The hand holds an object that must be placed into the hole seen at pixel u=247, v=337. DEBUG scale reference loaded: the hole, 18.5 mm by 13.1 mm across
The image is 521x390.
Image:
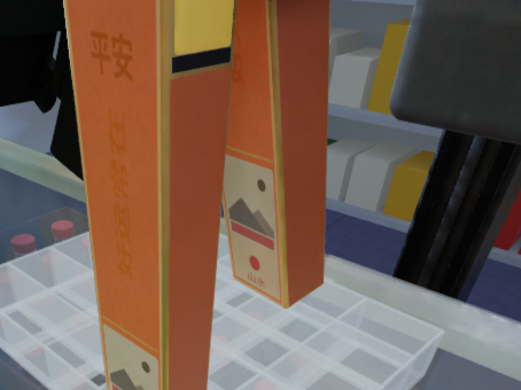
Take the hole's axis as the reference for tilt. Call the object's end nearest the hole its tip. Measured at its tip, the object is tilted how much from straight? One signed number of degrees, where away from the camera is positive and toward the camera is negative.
+8°
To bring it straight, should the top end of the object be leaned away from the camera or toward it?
Lean it 8 degrees away from the camera.
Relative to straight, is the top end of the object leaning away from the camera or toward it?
It leans 8 degrees toward the camera.
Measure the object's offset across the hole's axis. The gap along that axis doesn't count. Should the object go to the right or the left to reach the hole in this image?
The left
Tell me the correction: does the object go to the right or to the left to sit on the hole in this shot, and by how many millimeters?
To the left, 5 millimeters
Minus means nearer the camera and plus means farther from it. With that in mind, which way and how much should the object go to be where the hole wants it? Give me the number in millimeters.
-8 mm
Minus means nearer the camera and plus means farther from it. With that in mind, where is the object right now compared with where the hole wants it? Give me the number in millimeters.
+8 mm
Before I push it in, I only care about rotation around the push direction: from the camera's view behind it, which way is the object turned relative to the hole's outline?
Clockwise
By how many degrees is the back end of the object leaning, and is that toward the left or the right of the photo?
11°, toward the left.
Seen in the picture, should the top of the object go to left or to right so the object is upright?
right
